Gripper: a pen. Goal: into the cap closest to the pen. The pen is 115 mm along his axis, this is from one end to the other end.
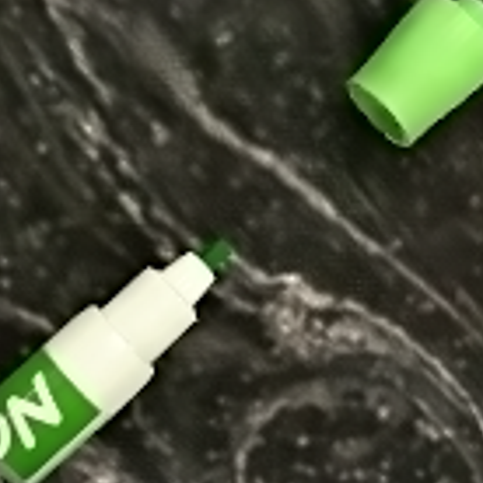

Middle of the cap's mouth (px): (377, 115)
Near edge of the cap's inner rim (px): (384, 108)
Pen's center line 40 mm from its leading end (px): (51, 406)
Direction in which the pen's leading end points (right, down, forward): [0.73, -0.68, 0.04]
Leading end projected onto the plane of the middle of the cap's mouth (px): (372, 104)

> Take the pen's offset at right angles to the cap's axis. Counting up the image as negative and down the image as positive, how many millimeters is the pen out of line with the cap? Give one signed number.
-1.8 mm

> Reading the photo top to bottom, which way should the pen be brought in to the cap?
Toward the bottom

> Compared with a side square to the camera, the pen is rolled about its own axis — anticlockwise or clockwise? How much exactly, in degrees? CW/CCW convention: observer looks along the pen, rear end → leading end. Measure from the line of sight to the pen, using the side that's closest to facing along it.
Can't tell exactly from this view: probably between 26.0 degrees clockwise and 13.0 degrees anticlockwise. I'd look again from closer, or from another side.

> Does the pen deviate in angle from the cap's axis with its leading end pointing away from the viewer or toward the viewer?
Away

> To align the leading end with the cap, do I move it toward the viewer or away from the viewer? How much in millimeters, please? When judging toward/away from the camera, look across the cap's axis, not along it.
Unclear from this view: probably between 2.0 mm toward and 9.0 mm away. A closer look or another angle would help.
